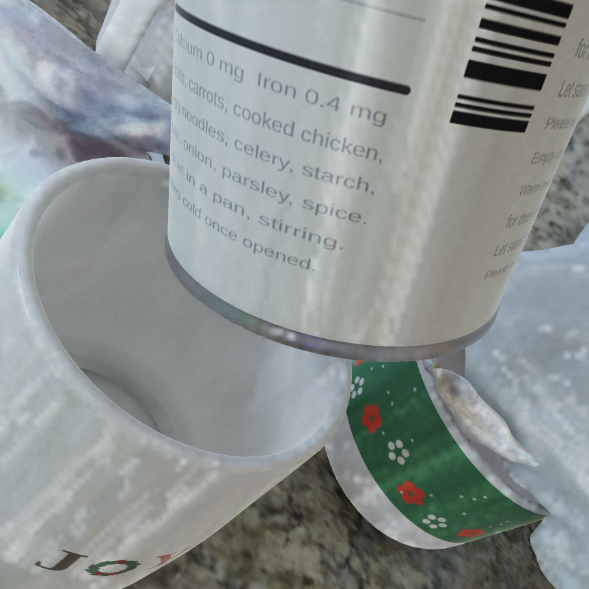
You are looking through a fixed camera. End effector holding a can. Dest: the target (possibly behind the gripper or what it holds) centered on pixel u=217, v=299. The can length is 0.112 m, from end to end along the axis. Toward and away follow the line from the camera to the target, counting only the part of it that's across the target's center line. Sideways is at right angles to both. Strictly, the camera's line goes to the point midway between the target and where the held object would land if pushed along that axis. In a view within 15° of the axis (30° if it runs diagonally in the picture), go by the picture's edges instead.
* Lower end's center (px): [337, 260]
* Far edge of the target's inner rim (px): [284, 240]
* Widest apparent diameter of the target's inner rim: 357 px
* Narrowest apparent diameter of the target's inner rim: 234 px
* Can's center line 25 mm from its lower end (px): [362, 151]
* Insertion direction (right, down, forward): [-0.65, 0.50, 0.56]
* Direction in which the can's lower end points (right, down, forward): [-0.21, 0.79, 0.57]
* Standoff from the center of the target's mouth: 28 mm
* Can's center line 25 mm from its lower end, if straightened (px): [416, 187]
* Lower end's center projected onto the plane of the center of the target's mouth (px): [266, 325]
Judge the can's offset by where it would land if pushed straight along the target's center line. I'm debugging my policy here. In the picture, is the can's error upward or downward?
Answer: Downward
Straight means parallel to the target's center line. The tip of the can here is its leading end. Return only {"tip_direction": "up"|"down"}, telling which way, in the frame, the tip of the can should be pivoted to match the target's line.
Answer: {"tip_direction": "up"}
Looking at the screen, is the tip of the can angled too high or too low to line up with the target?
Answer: Too low
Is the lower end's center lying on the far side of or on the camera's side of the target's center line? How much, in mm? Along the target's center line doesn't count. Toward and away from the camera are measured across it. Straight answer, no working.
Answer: 6 mm to the far side
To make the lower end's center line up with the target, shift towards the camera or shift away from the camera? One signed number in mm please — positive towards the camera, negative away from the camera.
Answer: 6
